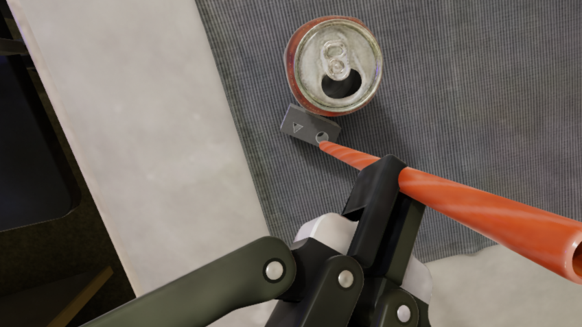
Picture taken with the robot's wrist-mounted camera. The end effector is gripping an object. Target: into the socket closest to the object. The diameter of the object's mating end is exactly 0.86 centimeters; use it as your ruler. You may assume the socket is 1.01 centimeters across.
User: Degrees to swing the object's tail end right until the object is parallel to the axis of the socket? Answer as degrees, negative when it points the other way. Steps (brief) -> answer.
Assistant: Leading end at (324, 145)
50 mm back along its center line: (336, 150)
If it were straight, that would be at (331, 160)
The difference has a component of 5.4 px right
At about 1.48 px/mm, that's 5.4 / 1.48 = 3.6 mm
Its tail end leans asin(3.6 / 50) = 4° that way, so its leading end points left
Answer: -4

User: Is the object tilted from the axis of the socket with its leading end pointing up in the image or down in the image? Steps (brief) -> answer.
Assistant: Leading end at (324, 145)
50 mm back along its center line: (336, 150)
If it were straight, that would be at (331, 160)
The difference has a component of 9.7 px up in the image
At about 1.45 px/mm, that's 9.7 / 1.45 = 6.7 mm
Its tail end leans asin(6.7 / 50) = 8° that way, so its leading end points down in the image
Answer: down
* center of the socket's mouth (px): (322, 137)
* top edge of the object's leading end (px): (324, 140)
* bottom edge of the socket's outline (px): (322, 143)
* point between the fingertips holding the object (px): (393, 174)
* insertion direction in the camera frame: [-0.09, -0.26, 0.96]
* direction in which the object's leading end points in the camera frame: [-0.16, -0.12, 0.98]
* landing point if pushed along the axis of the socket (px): (321, 139)
